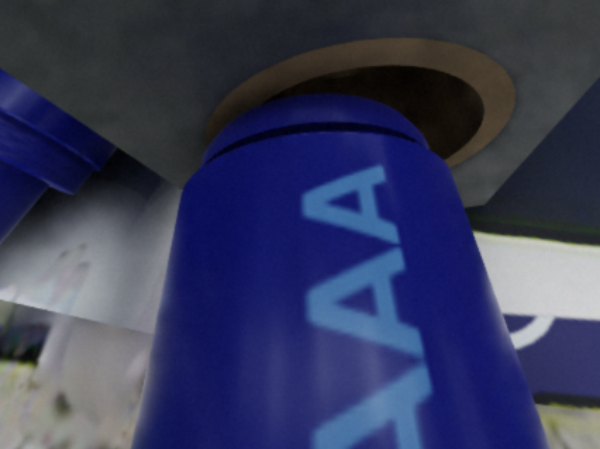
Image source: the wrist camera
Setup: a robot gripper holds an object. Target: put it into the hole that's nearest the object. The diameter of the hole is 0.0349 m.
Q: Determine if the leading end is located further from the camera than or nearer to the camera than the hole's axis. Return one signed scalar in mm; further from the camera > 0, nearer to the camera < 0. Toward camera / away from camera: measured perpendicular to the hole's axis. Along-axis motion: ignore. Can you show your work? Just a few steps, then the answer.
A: Leading end at (315, 152), hole at (359, 145)
Gap along the axis ≈ 1.5 mm
Pushed straight in, it lands at (315, 143)
Its miss has a component of 8.0 px nearer to the camera
Scale that way ≈ 3.22 px/mm
Offset = 8.0 / 3.22 = 2.5 mm
Answer: -2.5
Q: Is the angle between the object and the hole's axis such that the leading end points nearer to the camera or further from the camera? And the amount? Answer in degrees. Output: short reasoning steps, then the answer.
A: If it were straight, the object would be seen about 63° from end-on
It's seen about 60° from end-on
Its rear end leans 63 - 60 = 3° nearer to the camera, so its leading end points further from the camera
Answer: 3° further
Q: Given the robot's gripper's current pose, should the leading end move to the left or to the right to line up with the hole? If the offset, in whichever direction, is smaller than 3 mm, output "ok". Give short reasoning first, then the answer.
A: Leading end at (315, 152), hole at (359, 145)
Gap along the axis ≈ 1.5 mm
Pushed straight in, it lands at (315, 143)
Its miss has a component of 43.5 px to the left
Scale that way ≈ 6.98 px/mm
Offset = 43.5 / 6.98 = 6.2 mm
Answer: Right
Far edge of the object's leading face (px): (325, 192)
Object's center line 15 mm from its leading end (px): (324, 266)
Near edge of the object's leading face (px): (299, 87)
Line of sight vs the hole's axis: 63°
